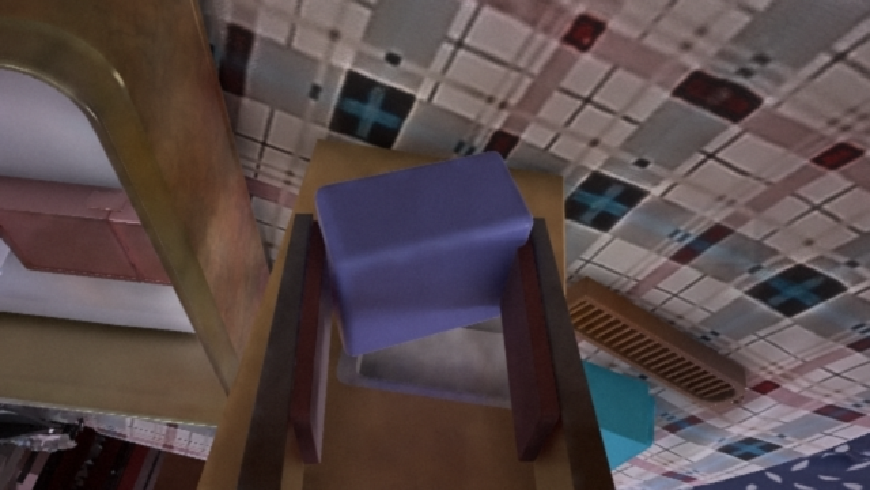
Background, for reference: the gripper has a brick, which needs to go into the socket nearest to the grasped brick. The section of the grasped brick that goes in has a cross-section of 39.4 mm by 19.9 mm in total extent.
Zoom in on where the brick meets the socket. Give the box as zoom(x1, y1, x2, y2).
zoom(190, 80, 600, 490)
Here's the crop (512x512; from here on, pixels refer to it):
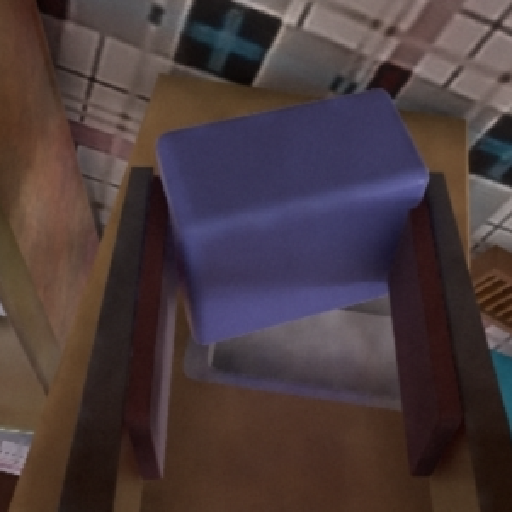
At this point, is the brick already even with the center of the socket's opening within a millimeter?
No
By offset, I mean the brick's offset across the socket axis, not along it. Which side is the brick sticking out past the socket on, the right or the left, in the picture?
left
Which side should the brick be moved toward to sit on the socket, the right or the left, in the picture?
right
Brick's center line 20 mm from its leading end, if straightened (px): (289, 218)
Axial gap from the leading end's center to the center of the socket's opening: 18.1 mm
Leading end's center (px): (282, 279)
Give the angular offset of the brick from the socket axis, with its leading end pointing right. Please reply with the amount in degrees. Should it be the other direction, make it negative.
0
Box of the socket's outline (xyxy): [204, 266, 425, 401]
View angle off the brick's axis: 29°
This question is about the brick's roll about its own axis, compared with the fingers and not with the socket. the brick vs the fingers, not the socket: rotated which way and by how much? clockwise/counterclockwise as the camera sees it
counterclockwise, 17°
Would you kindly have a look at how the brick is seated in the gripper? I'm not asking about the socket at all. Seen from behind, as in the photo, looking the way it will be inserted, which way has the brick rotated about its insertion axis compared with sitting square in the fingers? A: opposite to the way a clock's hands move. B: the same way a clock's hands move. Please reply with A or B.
A
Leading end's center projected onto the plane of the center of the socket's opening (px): (276, 324)
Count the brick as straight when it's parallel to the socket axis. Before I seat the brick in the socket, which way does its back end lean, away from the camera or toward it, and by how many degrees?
Toward the camera, by 3 degrees.
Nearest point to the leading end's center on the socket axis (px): (329, 286)
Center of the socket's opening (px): (320, 331)
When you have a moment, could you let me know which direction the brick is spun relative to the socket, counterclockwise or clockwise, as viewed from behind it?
Counterclockwise
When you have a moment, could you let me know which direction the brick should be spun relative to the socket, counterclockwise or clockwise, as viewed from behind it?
Clockwise
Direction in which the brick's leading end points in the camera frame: [-0.07, 0.56, 0.82]
